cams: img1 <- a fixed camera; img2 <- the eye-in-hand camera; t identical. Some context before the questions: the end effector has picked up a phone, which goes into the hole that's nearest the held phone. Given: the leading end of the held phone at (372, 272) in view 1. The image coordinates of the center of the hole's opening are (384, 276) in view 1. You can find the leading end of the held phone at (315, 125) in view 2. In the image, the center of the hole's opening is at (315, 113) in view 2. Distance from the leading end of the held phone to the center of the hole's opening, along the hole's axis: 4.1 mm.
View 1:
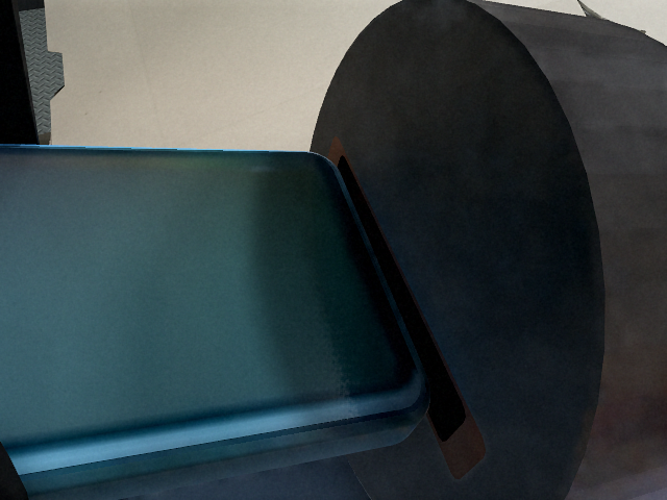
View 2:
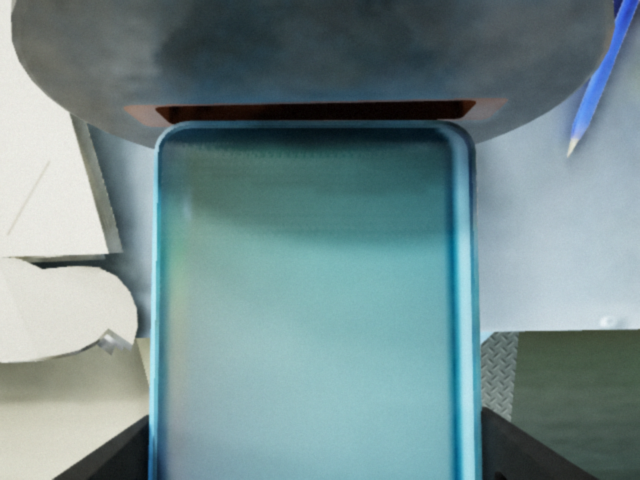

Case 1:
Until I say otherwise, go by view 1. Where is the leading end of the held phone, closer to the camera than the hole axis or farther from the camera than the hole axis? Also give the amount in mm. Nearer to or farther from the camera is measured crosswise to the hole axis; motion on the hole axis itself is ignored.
closer, 1.3 mm
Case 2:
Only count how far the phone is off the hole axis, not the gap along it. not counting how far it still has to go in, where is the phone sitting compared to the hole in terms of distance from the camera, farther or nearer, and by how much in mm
nearer, 1.3 mm
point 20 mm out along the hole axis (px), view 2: (317, 184)
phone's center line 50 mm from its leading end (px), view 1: (168, 286)
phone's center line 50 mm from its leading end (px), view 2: (315, 309)
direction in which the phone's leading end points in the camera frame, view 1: [0.93, -0.04, 0.37]
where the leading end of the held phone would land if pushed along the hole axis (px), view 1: (386, 271)
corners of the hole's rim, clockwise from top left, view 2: (151, 106), (479, 99), (461, 119), (171, 124)
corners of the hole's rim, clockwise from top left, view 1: (342, 151), (468, 416), (442, 445), (330, 185)
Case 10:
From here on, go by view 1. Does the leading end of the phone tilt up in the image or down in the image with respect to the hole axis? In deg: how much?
0 degrees
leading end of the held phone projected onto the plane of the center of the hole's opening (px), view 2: (315, 110)
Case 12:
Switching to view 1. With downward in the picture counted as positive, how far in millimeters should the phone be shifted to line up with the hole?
+1.1 mm
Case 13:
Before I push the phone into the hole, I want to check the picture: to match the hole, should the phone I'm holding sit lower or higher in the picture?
lower
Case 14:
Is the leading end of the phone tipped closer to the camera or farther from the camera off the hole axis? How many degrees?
closer, 1 degree
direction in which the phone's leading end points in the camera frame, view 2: [0.00, -1.00, 0.05]
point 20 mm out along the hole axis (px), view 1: (312, 281)
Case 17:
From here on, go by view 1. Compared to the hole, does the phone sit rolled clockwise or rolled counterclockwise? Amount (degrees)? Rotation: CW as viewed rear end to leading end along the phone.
0 degrees
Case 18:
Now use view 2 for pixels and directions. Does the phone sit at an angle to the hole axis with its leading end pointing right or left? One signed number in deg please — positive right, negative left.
1
